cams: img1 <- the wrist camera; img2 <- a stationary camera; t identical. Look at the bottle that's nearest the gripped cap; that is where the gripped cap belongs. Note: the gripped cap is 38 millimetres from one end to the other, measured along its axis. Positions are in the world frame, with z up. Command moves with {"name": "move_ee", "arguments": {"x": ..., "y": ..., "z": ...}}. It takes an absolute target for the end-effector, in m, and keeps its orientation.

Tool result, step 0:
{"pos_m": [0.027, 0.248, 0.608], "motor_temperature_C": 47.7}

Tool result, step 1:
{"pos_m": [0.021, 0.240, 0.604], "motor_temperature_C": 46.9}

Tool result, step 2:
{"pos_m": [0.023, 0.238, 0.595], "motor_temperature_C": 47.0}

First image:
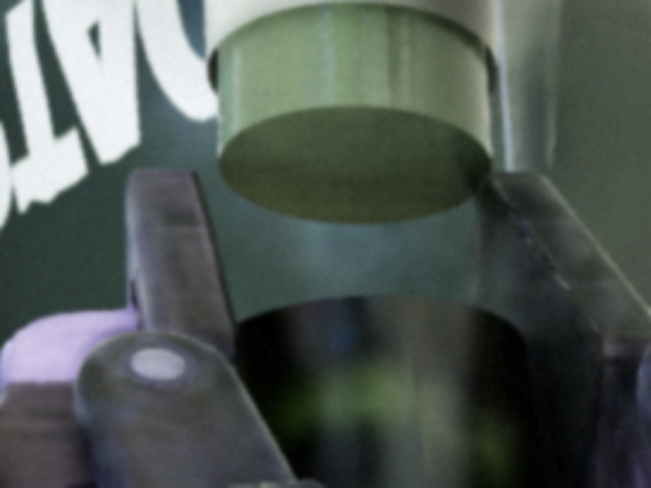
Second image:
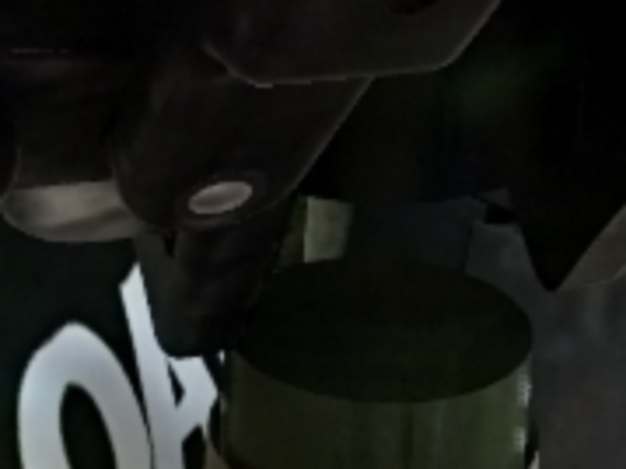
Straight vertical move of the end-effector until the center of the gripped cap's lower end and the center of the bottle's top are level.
{"name": "move_ee", "arguments": {"x": 0.023, "y": 0.238, "z": 0.575}}
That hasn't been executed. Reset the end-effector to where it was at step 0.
{"name": "move_ee", "arguments": {"x": 0.027, "y": 0.248, "z": 0.608}}
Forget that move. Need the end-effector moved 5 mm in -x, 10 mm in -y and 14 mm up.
{"name": "move_ee", "arguments": {"x": 0.018, "y": 0.228, "z": 0.609}}
